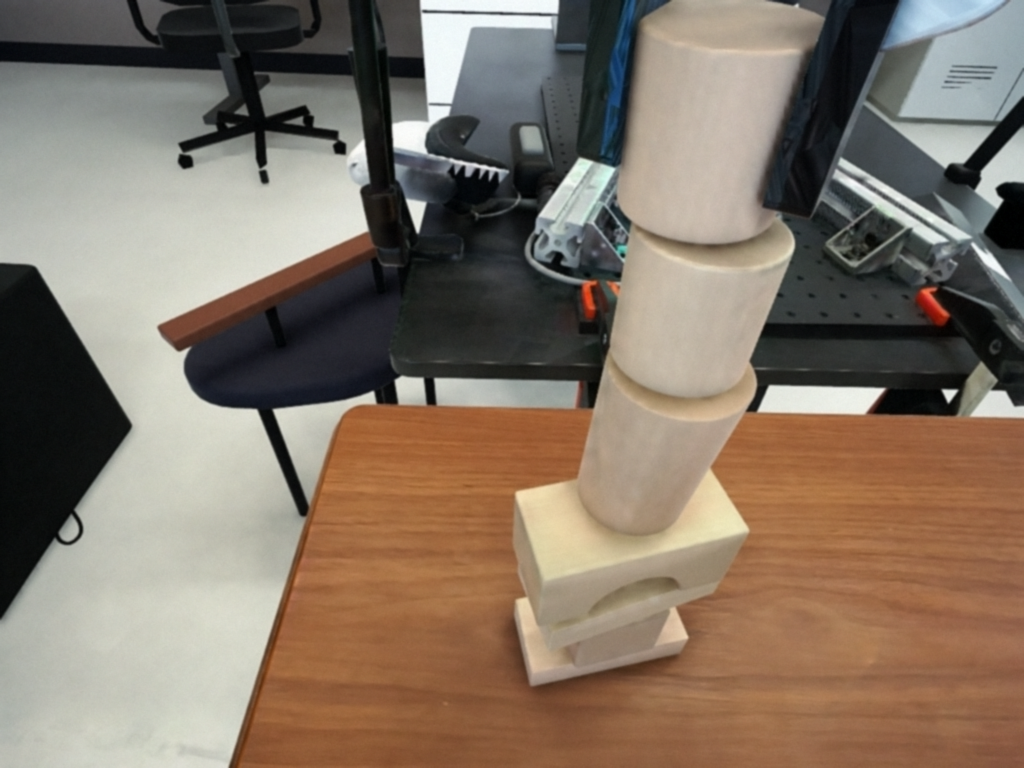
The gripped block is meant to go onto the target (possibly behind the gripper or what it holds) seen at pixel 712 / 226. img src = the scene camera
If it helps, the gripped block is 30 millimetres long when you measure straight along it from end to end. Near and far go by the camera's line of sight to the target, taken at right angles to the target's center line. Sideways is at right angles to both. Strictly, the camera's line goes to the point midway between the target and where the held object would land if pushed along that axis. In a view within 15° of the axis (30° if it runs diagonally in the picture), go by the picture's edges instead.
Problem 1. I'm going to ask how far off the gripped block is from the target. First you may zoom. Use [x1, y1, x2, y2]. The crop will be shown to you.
[520, 0, 940, 420]
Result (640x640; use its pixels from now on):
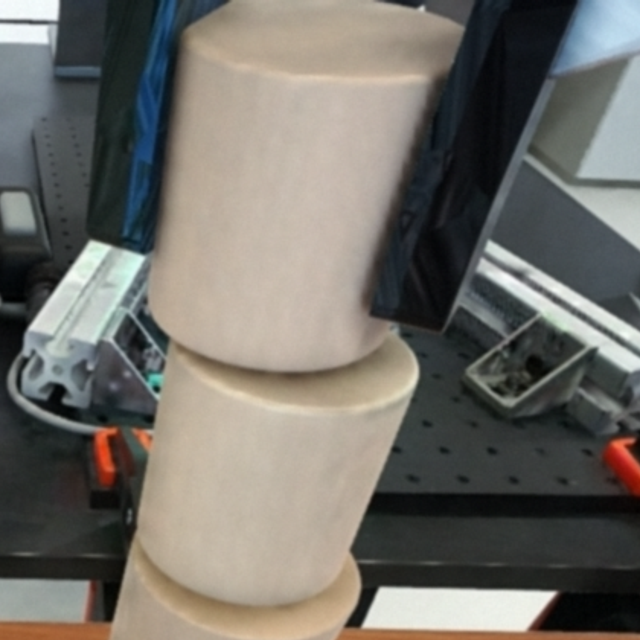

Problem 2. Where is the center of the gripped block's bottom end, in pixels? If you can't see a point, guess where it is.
(265, 309)

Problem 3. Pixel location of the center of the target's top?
(293, 344)

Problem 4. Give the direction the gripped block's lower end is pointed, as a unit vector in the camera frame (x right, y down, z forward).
[0.01, 0.69, 0.72]

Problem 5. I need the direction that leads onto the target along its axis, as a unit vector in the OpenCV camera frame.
[-0.02, 0.73, 0.69]

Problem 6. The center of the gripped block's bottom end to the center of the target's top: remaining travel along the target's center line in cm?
0.15 cm

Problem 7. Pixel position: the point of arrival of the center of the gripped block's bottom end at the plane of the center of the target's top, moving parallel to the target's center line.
(262, 321)

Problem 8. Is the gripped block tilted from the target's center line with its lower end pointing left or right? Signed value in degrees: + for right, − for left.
1

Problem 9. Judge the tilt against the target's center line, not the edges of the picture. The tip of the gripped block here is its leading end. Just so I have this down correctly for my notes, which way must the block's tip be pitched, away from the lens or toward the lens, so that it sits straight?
Toward

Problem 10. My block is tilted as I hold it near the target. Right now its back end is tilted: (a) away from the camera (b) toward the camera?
b

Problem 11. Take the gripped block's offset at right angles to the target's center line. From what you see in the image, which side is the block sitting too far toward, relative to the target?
The left

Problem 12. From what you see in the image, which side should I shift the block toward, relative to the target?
The right

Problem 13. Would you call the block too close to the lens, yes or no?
No

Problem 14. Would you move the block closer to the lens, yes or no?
Yes
